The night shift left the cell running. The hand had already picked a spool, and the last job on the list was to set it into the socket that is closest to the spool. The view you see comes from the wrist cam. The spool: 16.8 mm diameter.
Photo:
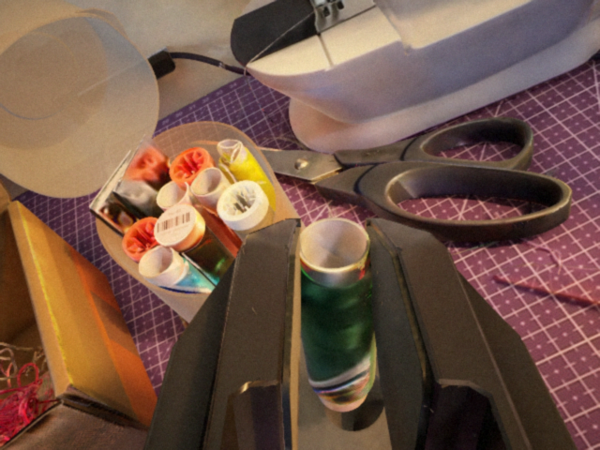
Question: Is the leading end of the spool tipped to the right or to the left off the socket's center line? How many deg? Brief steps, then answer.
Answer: Leading end at (342,387)
50 mm back along its center line: (334,264)
If it were straight, that would be at (266,303)
The difference has a component of 64.8 px to the right
At about 5.1 px/mm, that's 64.8 / 5.1 = 12.7 mm
Its back end leans asin(12.7 / 50) = 15° that way, so its leading end points to the left
Answer: Left, 15°
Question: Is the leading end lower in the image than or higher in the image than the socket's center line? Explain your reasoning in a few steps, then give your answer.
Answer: Leading end at (342,387), socket at (353,397)
Gap along the axis ≈ 15.9 mm
Pushed straight in, it lands at (357,404)
Its miss has a component of 7.4 px toward the bottom of the picture
Scale that way ≈ 3.58 px/mm
Offset = 7.4 / 3.58 = 2.1 mm
Answer: Lower
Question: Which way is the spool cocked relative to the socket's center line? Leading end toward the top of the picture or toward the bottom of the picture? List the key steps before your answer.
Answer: Leading end at (342,387)
50 mm back along its center line: (334,264)
If it were straight, that would be at (266,303)
The difference has a component of 33.8 px toward the top of the picture
At about 4.69 px/mm, that's 33.8 / 4.69 = 7.2 mm
Its back end leans asin(7.2 / 50) = 8° that way, so its leading end points toward the bottom of the picture
Answer: Down
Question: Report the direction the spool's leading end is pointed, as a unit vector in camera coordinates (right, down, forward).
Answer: [0.09, 0.69, 0.72]
